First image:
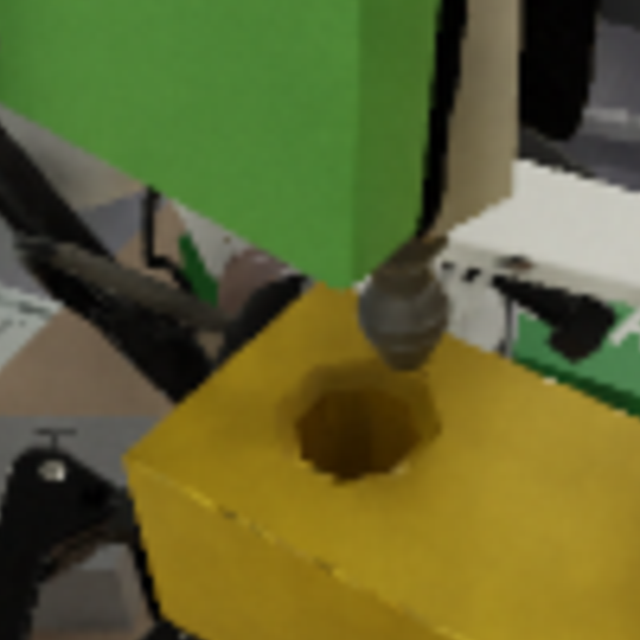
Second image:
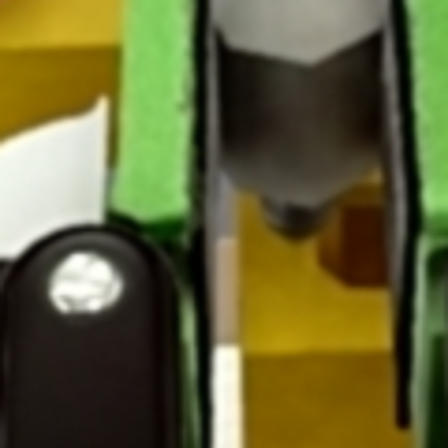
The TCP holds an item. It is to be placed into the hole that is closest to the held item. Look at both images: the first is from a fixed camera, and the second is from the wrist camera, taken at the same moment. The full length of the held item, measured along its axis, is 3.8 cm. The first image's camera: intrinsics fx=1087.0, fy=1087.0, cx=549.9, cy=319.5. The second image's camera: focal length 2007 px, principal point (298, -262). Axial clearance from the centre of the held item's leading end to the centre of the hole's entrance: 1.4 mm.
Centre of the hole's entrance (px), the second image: (364, 236)
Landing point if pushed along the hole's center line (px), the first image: (406, 369)
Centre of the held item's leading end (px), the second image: (297, 228)
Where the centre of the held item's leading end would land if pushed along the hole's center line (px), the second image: (297, 237)
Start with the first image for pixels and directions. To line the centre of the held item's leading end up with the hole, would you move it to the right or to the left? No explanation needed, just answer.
Left
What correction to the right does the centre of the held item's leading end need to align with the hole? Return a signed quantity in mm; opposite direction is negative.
-4
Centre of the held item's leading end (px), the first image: (406, 357)
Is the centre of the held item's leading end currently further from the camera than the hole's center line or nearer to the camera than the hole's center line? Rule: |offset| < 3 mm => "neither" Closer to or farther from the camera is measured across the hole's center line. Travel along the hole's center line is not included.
Further
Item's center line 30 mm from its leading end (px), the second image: (295, 36)
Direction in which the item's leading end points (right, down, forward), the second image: [0.00, 0.70, 0.71]
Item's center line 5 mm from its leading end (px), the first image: (403, 308)
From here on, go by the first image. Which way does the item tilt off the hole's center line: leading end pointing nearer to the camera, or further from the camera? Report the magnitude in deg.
Nearer, 3°
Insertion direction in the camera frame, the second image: [-0.01, 0.75, 0.66]
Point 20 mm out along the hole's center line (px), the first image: (352, 206)
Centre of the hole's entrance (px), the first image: (357, 418)
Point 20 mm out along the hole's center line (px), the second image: (371, 102)
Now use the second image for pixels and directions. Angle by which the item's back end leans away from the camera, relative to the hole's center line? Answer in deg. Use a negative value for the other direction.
-4
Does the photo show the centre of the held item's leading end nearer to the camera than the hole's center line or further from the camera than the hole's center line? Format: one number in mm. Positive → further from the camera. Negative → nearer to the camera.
0
